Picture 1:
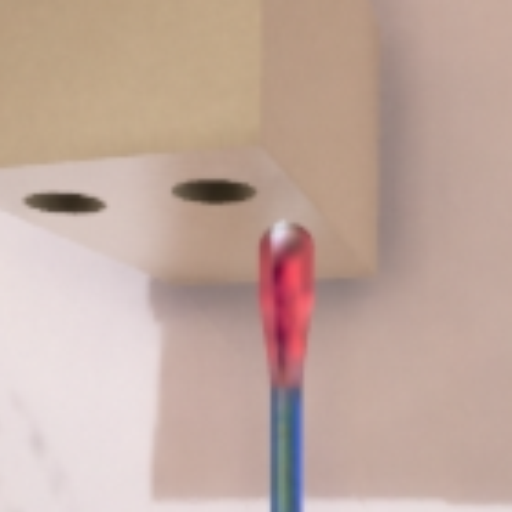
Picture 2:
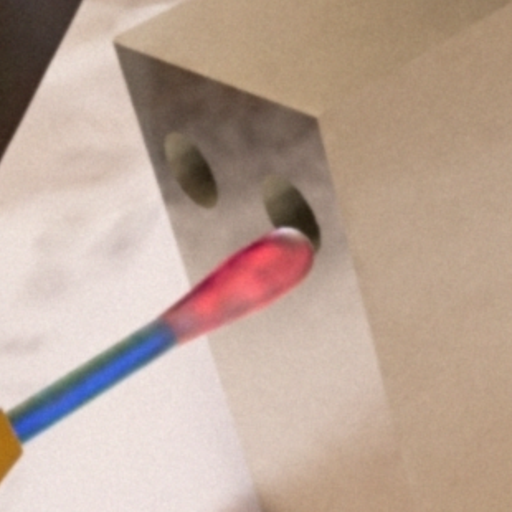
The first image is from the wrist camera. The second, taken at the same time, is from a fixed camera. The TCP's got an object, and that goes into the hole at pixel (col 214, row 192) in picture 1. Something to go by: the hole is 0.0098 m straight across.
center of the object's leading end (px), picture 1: (286, 222)
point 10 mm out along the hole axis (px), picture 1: (213, 281)
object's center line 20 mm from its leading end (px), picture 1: (286, 409)
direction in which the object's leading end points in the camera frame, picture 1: [0.00, -1.00, 0.00]
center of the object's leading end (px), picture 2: (307, 243)
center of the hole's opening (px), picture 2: (290, 215)
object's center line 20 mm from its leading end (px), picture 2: (147, 344)
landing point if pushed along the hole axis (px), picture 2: (340, 223)
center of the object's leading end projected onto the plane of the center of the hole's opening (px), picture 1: (286, 181)
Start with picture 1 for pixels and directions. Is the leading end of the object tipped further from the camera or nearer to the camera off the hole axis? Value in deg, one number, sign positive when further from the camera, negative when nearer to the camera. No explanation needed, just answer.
0
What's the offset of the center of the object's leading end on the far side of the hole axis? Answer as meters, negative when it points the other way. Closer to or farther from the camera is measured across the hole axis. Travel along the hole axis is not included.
-0.004
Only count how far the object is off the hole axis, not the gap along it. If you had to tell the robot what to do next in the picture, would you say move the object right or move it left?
I'd say move it left.
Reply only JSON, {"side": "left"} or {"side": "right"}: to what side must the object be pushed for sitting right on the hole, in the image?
{"side": "left"}
